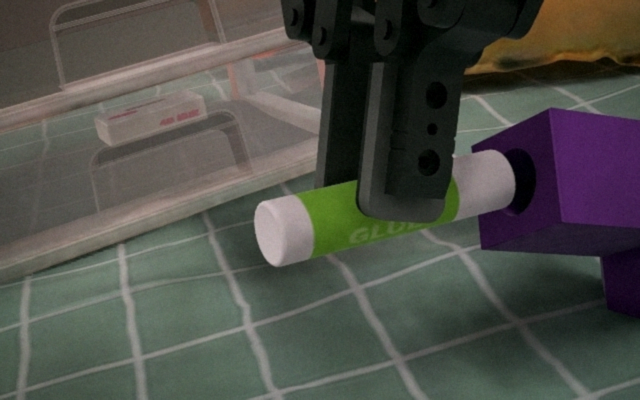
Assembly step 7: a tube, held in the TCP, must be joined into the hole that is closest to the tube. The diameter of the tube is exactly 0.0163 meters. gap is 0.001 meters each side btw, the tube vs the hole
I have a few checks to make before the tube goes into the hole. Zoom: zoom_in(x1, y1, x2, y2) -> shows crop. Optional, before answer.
zoom_in(320, 40, 610, 330)
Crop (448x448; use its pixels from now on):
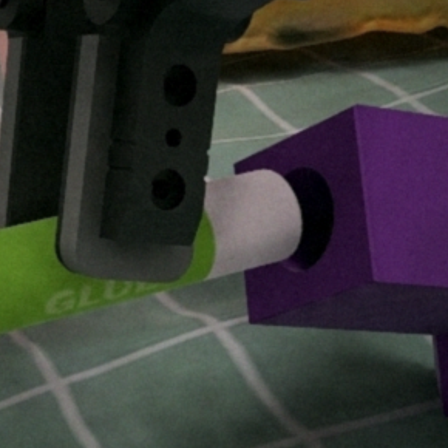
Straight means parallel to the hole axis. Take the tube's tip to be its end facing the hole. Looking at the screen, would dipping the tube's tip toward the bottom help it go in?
Yes
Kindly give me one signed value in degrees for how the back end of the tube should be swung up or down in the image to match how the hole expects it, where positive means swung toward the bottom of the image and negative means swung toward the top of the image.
-16°
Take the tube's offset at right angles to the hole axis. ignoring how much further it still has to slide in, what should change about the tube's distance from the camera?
make it closer
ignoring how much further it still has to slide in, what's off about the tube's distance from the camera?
it's too far
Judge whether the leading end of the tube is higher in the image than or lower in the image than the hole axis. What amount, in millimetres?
higher, 0.5 mm
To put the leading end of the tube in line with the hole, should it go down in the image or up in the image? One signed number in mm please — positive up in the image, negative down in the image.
-0.5
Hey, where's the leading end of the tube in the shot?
(274,214)
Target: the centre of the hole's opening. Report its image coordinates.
(299,219)
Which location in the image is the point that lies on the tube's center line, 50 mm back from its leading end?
(28,274)
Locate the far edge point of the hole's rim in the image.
(267,215)
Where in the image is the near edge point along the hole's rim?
(333,222)
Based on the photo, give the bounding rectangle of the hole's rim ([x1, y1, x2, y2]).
[267, 167, 334, 271]
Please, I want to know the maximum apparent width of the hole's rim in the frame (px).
104 px
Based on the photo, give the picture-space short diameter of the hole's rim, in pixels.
66 px
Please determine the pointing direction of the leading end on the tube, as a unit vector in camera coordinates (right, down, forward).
[0.87, -0.21, 0.44]
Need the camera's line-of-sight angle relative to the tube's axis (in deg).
54 degrees
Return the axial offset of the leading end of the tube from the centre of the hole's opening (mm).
3.3 mm
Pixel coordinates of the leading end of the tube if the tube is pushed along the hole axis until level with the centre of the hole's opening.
(289,215)
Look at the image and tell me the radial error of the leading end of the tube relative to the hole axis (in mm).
3.0 mm
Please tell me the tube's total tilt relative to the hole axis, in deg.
16 degrees
